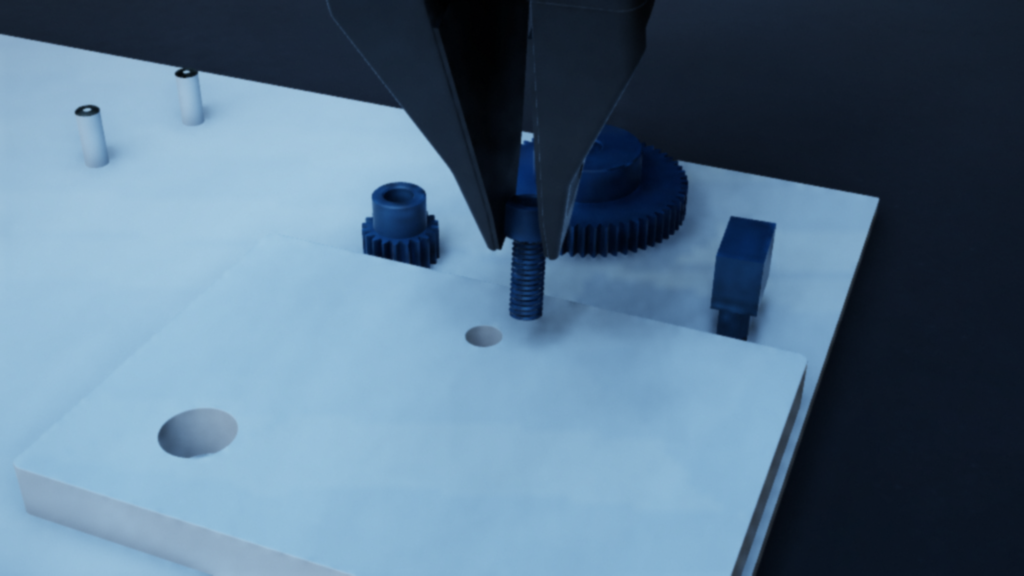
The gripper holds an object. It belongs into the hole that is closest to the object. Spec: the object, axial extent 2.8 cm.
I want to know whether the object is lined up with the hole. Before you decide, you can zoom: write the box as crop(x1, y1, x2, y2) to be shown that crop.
crop(410, 180, 660, 430)
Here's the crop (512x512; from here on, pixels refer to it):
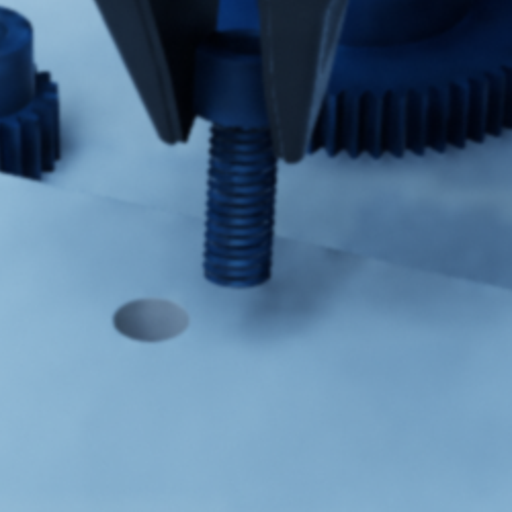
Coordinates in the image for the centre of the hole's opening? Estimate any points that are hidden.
[151, 318]
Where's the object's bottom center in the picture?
[236, 274]
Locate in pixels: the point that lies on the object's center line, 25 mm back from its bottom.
[247, 69]
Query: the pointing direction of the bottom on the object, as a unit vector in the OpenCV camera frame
[-0.05, 0.93, 0.36]
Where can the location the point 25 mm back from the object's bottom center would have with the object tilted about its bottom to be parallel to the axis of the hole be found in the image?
[239, 88]
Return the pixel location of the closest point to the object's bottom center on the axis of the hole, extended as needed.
[150, 250]
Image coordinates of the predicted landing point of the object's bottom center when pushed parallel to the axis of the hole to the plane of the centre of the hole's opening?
[235, 343]
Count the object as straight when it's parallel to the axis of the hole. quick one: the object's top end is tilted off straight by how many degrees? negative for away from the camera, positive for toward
-11.8°
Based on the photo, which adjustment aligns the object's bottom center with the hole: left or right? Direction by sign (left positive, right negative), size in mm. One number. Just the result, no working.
10.1
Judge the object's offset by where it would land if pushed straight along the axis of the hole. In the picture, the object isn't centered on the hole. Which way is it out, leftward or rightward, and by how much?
Rightward, 10.1 mm
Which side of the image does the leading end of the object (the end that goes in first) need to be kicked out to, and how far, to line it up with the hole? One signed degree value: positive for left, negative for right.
-2.3°
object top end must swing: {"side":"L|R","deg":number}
{"side":"L","deg":2.3}
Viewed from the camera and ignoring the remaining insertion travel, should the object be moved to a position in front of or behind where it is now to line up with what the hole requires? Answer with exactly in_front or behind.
behind
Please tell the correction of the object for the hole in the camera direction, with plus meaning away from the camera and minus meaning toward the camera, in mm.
+5.1 mm
